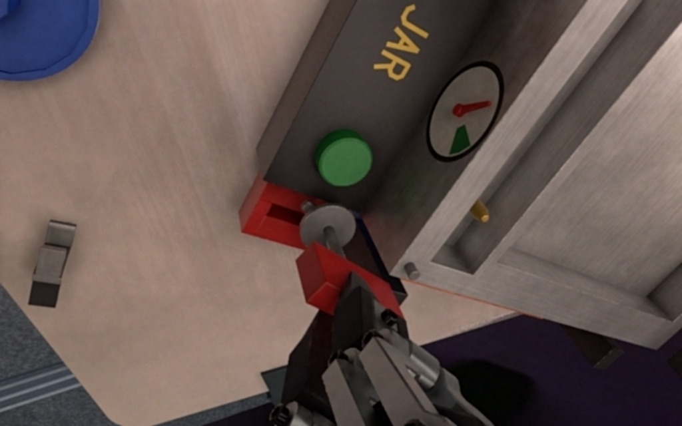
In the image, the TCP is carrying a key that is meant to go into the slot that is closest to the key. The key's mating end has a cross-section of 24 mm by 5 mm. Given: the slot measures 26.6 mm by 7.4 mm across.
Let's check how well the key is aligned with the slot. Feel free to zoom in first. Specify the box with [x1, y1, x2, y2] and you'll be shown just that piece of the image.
[240, 110, 430, 300]
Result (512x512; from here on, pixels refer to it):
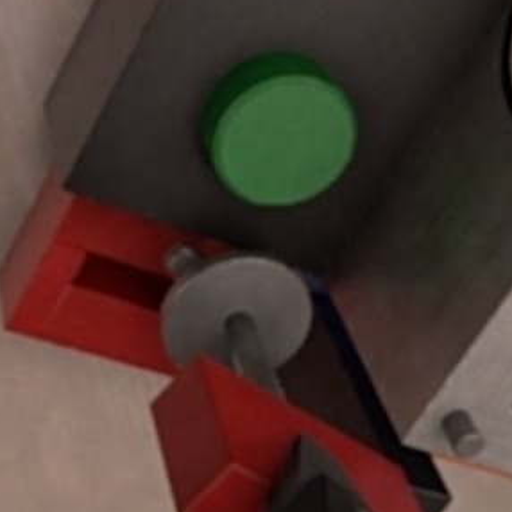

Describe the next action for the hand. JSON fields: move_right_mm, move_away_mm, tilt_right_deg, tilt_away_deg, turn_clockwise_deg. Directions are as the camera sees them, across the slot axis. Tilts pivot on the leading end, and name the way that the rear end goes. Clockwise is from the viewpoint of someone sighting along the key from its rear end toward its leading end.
{"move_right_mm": -14.0, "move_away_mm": 8.5, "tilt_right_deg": 0, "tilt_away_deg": 0, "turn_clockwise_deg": -13}

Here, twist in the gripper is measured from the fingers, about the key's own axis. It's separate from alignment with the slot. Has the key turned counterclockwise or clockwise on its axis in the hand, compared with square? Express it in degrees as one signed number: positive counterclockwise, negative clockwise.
0

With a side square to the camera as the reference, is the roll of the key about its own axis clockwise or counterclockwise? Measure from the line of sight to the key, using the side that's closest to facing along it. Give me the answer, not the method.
Counterclockwise
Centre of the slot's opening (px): x=144, y=288
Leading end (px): x=220, y=274
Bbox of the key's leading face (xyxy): [162, 234, 275, 311]
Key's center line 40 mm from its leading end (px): x=273, y=419
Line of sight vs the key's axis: 37°
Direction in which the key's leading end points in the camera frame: [-0.24, -0.56, 0.79]
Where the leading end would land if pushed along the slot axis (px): x=203, y=230
